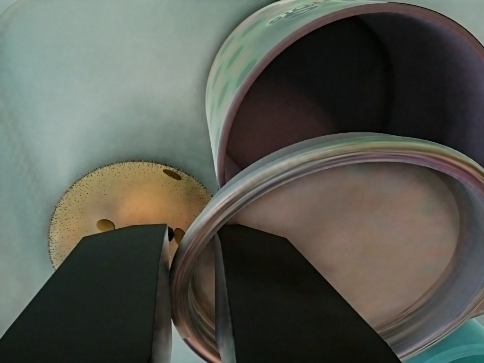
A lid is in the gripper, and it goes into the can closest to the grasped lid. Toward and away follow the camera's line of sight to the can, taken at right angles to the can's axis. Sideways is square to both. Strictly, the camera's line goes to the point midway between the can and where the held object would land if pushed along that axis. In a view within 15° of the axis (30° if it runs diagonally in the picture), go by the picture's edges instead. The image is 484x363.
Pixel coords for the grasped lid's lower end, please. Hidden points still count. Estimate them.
[328, 256]

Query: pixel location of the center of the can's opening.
[365, 163]

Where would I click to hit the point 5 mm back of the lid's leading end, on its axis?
[336, 274]

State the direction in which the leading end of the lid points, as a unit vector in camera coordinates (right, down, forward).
[-0.12, -0.58, 0.80]

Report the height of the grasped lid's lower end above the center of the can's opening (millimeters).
8.8

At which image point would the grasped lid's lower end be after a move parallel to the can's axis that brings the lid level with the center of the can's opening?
[317, 234]

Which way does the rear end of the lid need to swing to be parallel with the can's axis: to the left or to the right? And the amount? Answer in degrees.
7° right

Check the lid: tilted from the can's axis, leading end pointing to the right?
yes

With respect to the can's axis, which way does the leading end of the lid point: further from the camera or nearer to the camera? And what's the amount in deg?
10° nearer

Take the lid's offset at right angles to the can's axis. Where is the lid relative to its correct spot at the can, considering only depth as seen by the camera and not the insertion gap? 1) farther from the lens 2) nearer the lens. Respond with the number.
1
